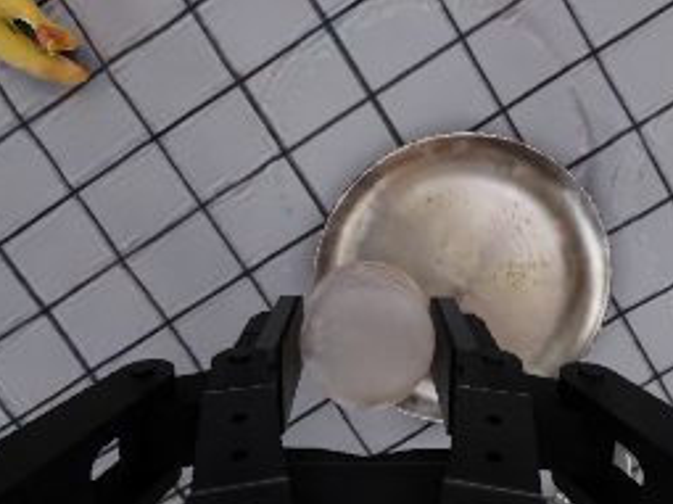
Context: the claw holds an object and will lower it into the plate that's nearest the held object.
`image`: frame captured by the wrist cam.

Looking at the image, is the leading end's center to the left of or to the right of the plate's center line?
left
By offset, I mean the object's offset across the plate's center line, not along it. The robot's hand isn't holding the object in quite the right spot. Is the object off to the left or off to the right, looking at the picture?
It's off to the left.
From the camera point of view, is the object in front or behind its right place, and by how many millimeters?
In front, 26 mm
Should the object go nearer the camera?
No
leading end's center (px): (367, 320)
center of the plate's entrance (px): (464, 283)
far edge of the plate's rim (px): (506, 411)
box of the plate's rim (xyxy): [320, 138, 609, 417]
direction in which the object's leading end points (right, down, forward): [0.01, -0.19, 0.98]
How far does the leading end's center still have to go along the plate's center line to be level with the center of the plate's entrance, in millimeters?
Hard to tell from this far: probably 63 to 88 mm. A closer look would help.
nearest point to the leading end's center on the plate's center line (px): (510, 356)
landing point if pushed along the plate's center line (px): (367, 259)
